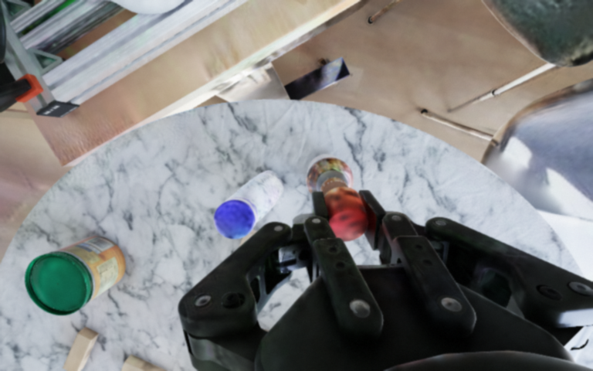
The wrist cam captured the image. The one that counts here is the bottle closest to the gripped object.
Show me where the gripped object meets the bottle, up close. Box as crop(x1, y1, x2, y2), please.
crop(290, 160, 390, 260)
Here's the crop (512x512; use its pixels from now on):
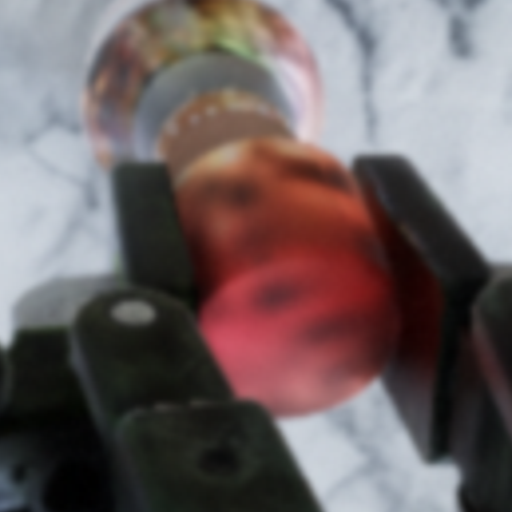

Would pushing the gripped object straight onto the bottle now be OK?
Not yet. Tilt the gripped object's rear end 6° to the left and 24° toward the top of the picture, pivoting on its leading end. Shift the gripped object 0.6 mm to the left. Then slide it straight on.
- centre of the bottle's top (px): [235, 183]
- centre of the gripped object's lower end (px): [258, 223]
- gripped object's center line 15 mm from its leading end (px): [282, 303]
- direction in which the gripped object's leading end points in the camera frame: [-0.04, -0.55, 0.84]
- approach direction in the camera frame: [0.07, -0.15, 0.99]

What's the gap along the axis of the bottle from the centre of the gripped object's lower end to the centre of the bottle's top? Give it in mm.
Hard to tell when looking along the axis: roughly 9 to 29 mm. A look from the side would settle it.
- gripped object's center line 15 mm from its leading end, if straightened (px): [271, 253]
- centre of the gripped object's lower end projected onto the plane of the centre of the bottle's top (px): [239, 182]
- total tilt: 25°
